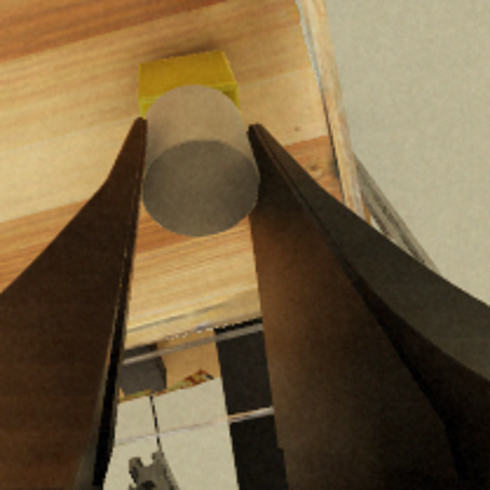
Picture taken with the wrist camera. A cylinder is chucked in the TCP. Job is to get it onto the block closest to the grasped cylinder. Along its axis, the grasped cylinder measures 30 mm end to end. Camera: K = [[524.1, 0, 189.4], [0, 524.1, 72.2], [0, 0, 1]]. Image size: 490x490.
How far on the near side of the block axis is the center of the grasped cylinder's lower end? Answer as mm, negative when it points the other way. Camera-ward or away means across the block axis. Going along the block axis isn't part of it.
+3.2
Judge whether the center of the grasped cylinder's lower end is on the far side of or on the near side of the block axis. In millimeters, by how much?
Near side, 3.2 mm
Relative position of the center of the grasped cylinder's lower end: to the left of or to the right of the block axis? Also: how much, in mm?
Left, 0.2 mm
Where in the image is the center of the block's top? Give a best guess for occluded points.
(194, 134)
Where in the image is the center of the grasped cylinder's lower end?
(192, 129)
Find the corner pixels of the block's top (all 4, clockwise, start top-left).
(136, 101), (236, 83), (247, 165), (154, 182)
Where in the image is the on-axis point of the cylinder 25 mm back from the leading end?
(199, 178)
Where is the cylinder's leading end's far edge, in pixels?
(200, 170)
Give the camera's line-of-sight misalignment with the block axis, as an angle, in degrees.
30°
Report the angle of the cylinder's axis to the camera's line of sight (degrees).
29°
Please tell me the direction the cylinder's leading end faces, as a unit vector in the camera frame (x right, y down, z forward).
[-0.06, -0.39, 0.92]
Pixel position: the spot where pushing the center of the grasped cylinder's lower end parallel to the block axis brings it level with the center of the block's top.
(191, 125)
